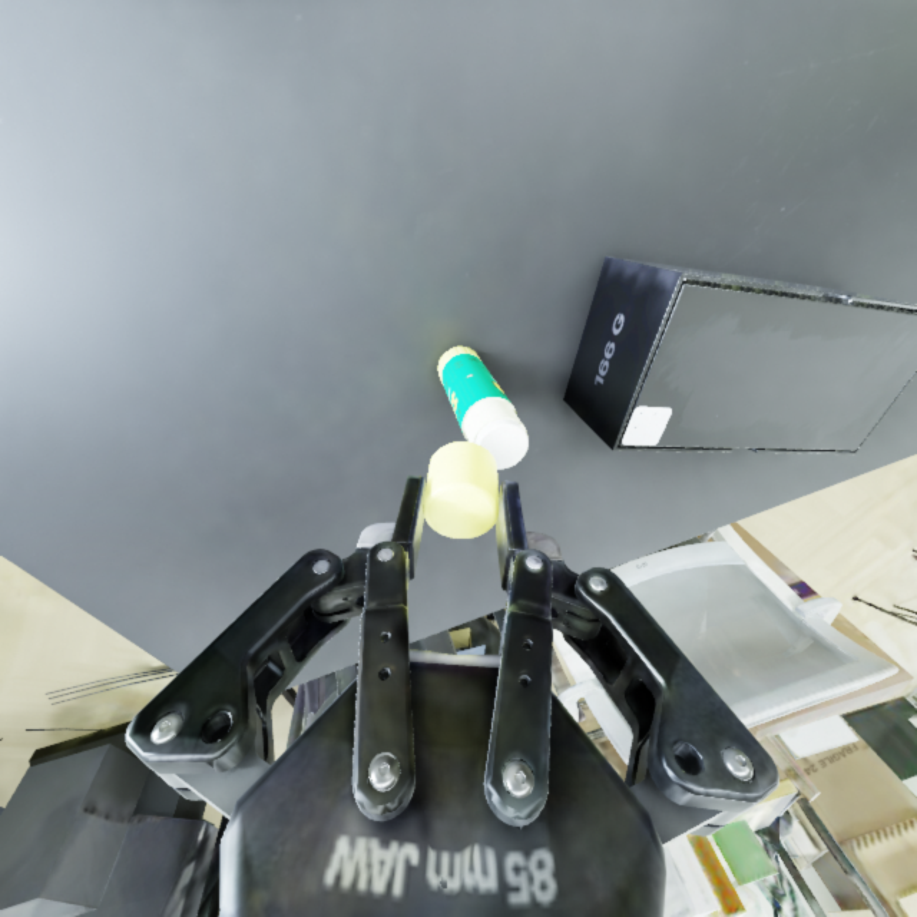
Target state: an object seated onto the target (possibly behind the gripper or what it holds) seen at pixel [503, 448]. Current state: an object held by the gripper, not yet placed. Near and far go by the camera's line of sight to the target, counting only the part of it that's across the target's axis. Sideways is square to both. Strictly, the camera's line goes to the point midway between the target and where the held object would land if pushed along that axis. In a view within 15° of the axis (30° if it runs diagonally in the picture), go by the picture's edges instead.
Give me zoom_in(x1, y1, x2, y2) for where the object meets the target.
zoom_in(370, 360, 590, 580)
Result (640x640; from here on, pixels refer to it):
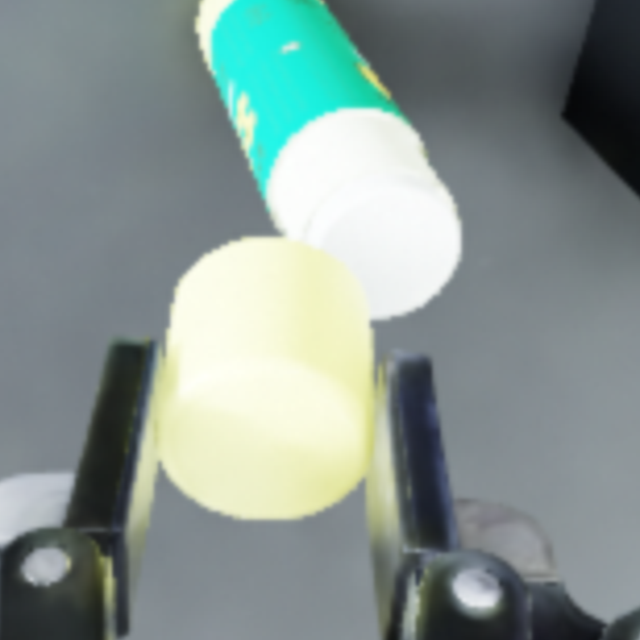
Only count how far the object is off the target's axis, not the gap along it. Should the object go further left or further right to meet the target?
right
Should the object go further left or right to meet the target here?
right
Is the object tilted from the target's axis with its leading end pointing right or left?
right
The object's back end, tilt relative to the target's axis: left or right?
left
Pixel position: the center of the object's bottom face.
[271, 317]
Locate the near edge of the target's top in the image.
[363, 195]
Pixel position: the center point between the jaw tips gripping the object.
[266, 393]
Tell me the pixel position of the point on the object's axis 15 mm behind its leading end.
[267, 380]
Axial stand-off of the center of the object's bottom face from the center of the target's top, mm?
5 mm
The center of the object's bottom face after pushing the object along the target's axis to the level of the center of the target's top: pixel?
[265, 299]
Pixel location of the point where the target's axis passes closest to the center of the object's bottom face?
[397, 273]
